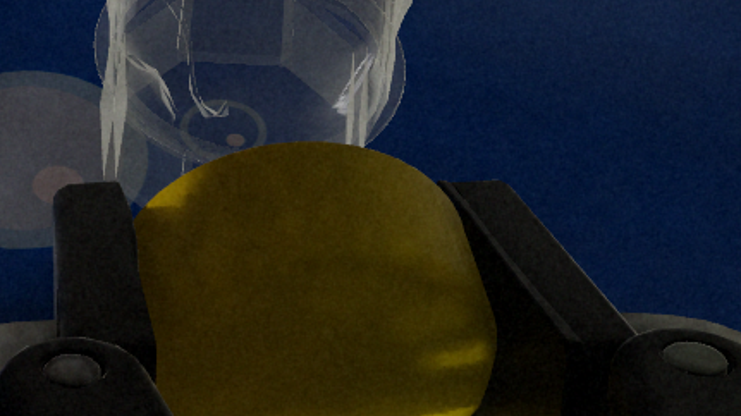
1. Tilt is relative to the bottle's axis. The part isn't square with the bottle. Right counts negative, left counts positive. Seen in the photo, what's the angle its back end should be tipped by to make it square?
11°
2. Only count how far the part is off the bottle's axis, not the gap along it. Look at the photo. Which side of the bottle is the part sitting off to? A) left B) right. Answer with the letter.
B
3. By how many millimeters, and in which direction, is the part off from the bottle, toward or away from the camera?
1.0 mm toward the camera
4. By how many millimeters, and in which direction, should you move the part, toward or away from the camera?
1.0 mm away from the camera
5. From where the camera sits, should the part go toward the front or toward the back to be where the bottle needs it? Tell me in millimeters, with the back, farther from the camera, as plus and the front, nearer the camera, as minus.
+1.0 mm
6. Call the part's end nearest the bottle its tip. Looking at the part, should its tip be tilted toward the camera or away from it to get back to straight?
toward
